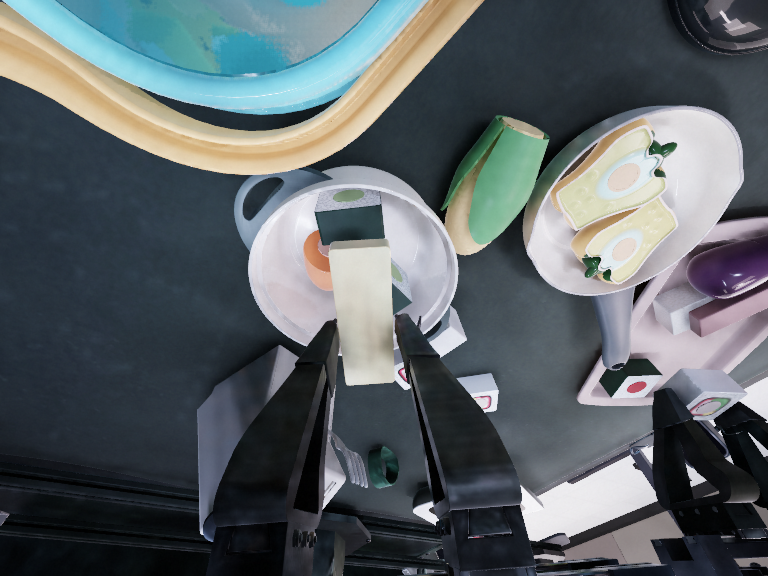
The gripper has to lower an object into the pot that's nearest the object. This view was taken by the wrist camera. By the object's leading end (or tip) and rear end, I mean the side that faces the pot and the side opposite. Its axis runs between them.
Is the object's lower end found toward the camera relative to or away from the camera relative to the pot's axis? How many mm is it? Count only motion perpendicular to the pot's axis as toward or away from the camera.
Toward, 4.7 mm
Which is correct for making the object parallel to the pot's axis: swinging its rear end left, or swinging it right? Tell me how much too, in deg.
Right, 1 degree
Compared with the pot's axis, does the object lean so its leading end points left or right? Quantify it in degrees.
Right, 1 degree
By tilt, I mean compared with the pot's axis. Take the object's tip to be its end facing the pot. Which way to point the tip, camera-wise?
Toward the camera.
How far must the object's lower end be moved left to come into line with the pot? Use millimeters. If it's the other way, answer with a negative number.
4.9
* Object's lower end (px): x=365, y=313
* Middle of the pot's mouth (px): x=356, y=286
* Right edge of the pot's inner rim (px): x=454, y=286
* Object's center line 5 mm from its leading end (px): x=365, y=318
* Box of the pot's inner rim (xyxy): [251, 187, 454, 354]
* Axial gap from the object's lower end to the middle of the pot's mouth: 28.2 mm
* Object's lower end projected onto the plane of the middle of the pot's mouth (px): x=364, y=279
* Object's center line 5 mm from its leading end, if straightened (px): x=365, y=319
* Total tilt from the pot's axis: 8 degrees
